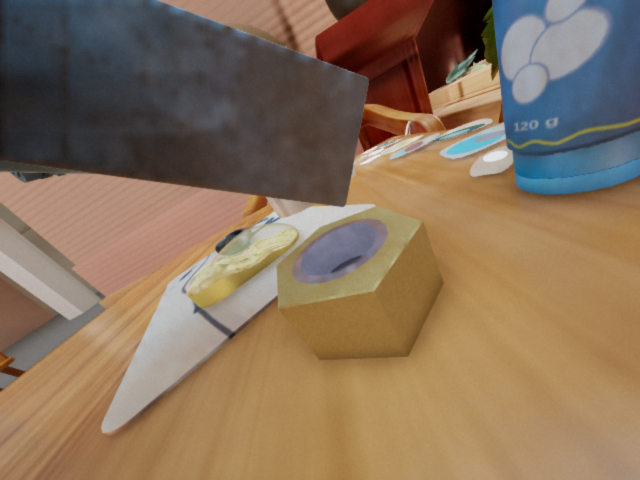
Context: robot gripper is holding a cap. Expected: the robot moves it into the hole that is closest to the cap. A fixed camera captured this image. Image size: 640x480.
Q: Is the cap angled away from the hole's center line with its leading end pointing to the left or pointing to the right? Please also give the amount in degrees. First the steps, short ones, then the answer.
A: Leading end at (315, 193)
10 mm back along its center line: (301, 167)
If it were straight, that would be at (302, 167)
The difference has a component of 0.7 px to the left
At about 2.96 px/mm, that's 0.7 / 2.96 = 0.2 mm
Its top leans asin(0.2 / 10) = 1° that way, so its leading end points to the right
So: right, 1°

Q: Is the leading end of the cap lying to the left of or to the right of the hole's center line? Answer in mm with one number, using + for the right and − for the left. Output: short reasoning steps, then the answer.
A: Leading end at (315, 193), hole at (336, 246)
Gap along the axis ≈ 22.5 mm
Pushed straight in, it lands at (342, 243)
Its miss has a component of 6.8 px to the right
Scale that way ≈ 2.52 px/mm
Offset = 6.8 / 2.52 = 2.7 mm
So: 2.7

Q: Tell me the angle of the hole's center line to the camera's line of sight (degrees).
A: 64°

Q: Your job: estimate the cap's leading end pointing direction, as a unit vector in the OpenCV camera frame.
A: [0.49, 0.80, 0.35]

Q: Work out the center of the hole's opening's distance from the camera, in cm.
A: 8.3 cm

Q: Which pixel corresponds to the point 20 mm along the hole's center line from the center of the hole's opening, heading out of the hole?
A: (312, 203)

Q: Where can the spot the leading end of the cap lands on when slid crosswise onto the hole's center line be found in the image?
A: (309, 197)
